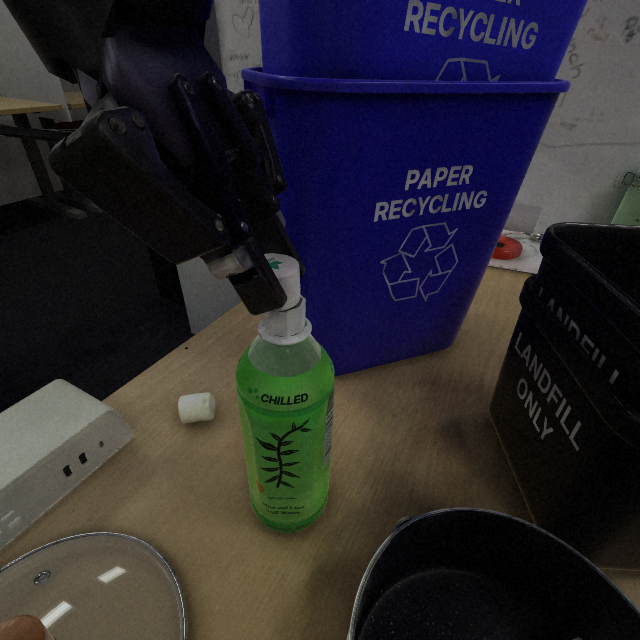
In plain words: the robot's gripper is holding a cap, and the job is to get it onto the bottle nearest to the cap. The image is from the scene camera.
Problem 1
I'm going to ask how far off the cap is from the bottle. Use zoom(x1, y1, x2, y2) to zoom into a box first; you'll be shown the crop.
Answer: zoom(220, 240, 330, 350)
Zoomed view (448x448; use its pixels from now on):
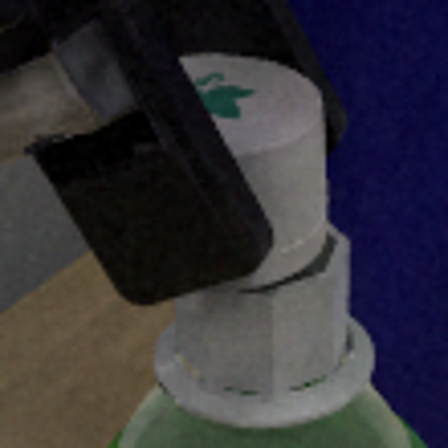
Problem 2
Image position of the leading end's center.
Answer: (219, 234)
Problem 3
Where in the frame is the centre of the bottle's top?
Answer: (260, 246)
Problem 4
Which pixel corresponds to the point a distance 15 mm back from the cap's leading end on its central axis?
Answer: (214, 138)
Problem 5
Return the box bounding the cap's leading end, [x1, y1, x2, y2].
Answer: [110, 182, 325, 293]
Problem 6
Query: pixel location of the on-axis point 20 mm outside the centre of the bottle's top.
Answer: (257, 119)
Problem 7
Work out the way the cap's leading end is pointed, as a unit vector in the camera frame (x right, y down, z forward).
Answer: [-0.02, 0.82, 0.57]
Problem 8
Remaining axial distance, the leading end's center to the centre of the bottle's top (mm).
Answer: 2.2 mm
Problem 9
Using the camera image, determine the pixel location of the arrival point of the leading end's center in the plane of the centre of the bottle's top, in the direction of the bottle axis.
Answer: (219, 247)
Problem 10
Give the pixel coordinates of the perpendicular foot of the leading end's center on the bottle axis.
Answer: (260, 233)
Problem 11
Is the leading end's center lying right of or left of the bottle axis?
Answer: Left
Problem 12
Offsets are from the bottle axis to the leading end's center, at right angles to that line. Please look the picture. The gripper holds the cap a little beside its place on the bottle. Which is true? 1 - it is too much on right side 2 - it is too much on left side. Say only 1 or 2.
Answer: 2
